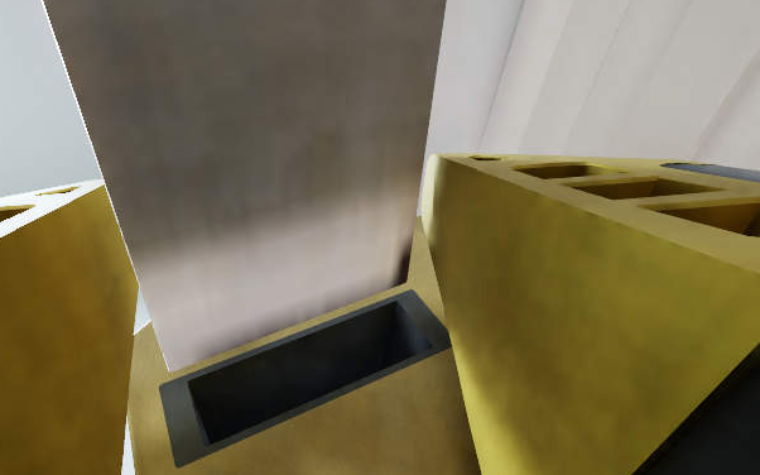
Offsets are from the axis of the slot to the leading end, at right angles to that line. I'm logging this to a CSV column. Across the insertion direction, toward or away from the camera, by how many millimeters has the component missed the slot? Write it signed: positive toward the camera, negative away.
-6.3
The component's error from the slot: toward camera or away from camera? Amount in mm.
Away from camera, 6.3 mm.
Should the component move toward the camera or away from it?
toward
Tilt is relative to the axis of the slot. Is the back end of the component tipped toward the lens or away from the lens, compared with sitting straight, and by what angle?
Away from the lens, 6.4°
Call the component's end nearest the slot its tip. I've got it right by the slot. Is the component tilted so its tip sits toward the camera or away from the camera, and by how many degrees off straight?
Tip toward the camera, 6.4°
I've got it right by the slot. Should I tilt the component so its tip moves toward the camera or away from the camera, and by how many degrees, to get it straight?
Tip away from the camera, 6.4°
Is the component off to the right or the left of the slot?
It's off to the left.
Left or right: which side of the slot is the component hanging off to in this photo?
left
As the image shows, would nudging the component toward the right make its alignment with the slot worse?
No
